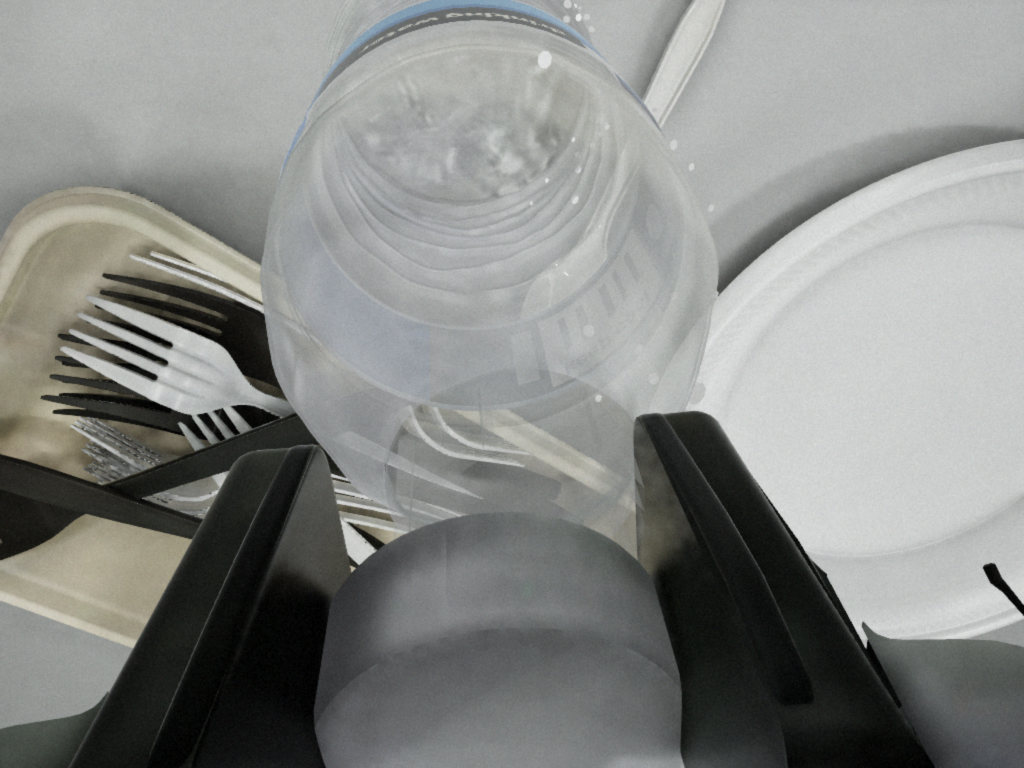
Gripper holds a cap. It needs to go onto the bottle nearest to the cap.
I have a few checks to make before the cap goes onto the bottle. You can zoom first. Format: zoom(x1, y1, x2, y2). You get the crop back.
zoom(220, 228, 760, 768)
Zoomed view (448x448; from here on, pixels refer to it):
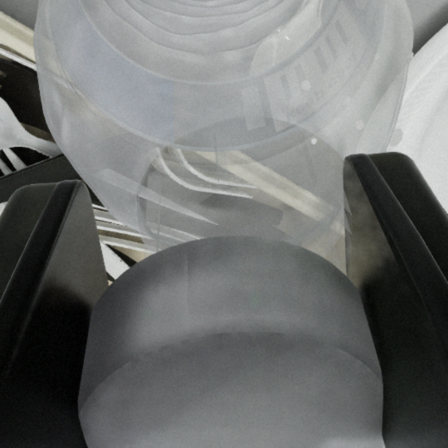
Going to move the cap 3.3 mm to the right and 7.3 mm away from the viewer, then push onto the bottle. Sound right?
No. That move goes the wrong way. Move the cap 3.3 mm to the right and 7.3 mm toward the viewer. Then push it straight on.
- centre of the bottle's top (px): (251, 264)
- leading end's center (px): (228, 335)
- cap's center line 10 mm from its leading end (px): (234, 421)
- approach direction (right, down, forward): [-0.09, -0.54, 0.84]
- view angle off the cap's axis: 50°
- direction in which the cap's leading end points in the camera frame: [-0.08, -0.55, 0.83]
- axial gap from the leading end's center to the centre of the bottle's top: 2.6 mm
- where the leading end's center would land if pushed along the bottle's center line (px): (226, 316)
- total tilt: 1°
